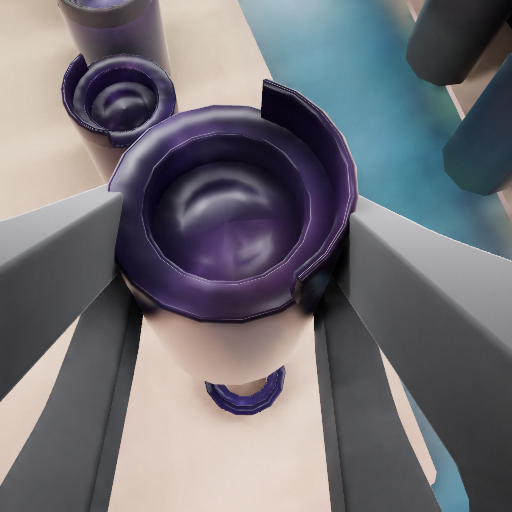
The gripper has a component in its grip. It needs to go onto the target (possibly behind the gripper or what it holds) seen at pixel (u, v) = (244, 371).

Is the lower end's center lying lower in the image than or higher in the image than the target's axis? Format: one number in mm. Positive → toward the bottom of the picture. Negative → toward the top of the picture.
-5.4
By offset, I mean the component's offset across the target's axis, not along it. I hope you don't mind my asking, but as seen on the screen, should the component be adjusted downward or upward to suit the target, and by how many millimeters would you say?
Downward, 5.4 mm
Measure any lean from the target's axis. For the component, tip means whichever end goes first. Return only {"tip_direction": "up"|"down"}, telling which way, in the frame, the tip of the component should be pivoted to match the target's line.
{"tip_direction": "up"}
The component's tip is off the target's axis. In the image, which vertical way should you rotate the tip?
Up
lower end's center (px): (230, 305)
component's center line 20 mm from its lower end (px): (229, 269)
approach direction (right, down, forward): [-0.03, 0.30, 0.95]
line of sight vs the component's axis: 17°
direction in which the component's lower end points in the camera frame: [-0.03, 0.37, 0.93]
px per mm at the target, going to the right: 3.4
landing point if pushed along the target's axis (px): (233, 353)
